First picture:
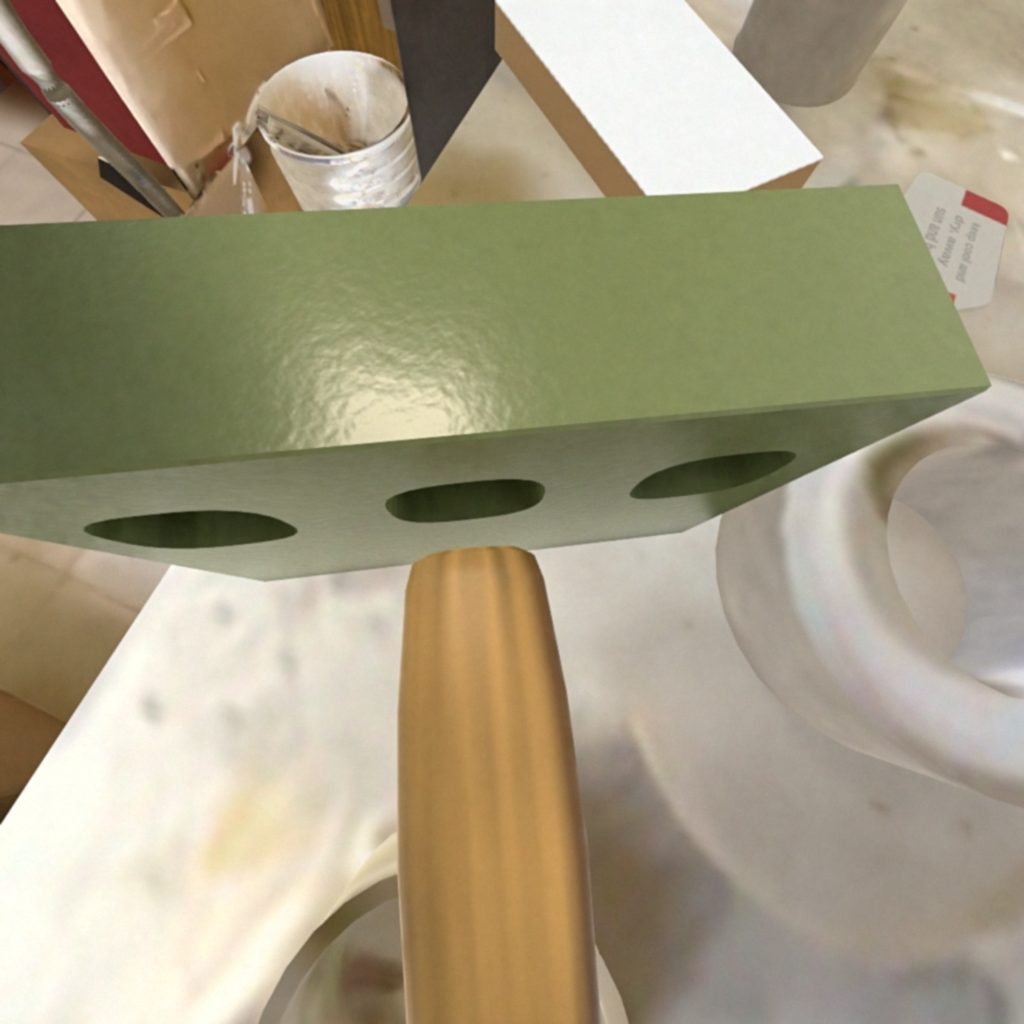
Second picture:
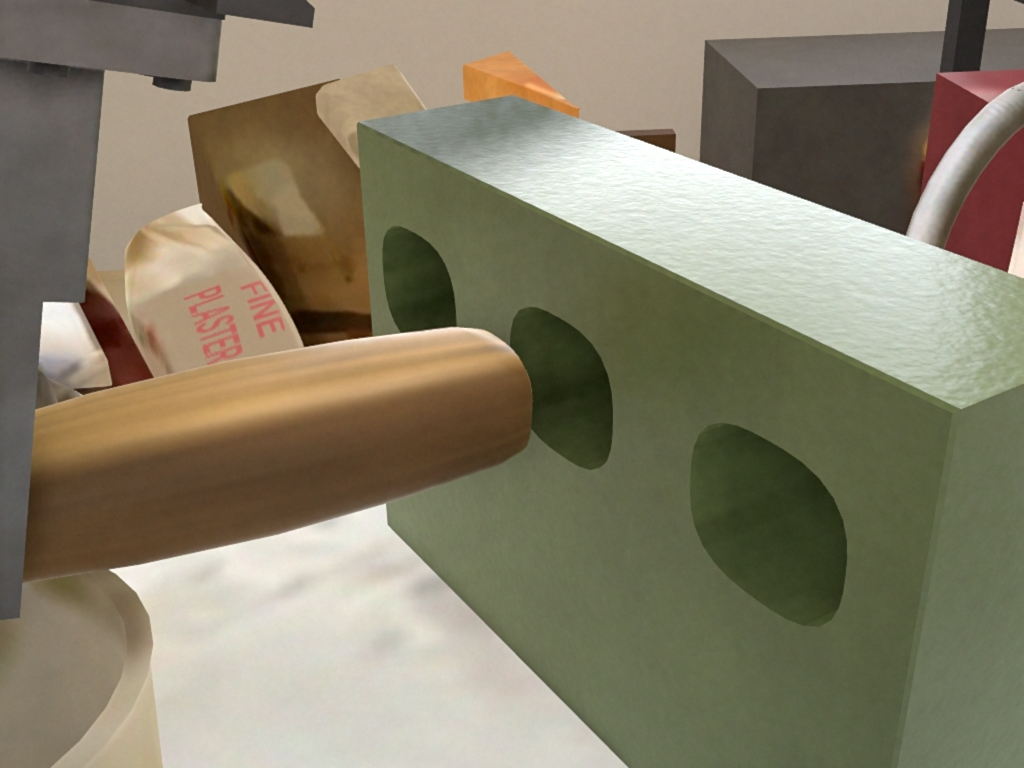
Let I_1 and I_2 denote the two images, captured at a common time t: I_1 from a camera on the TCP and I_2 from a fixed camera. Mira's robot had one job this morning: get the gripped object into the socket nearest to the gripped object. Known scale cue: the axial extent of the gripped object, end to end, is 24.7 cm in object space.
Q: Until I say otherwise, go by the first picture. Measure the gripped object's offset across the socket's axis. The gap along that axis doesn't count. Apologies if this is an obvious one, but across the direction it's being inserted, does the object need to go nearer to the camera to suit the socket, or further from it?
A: further

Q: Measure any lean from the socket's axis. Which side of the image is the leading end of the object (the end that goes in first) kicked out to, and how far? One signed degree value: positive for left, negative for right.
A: -2°

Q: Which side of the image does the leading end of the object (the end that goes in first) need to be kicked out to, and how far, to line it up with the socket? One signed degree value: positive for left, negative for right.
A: 2°

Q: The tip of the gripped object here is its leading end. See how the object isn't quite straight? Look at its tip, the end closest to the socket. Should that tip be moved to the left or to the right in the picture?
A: Left

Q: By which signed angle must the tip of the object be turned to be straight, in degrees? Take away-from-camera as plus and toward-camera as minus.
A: -3°
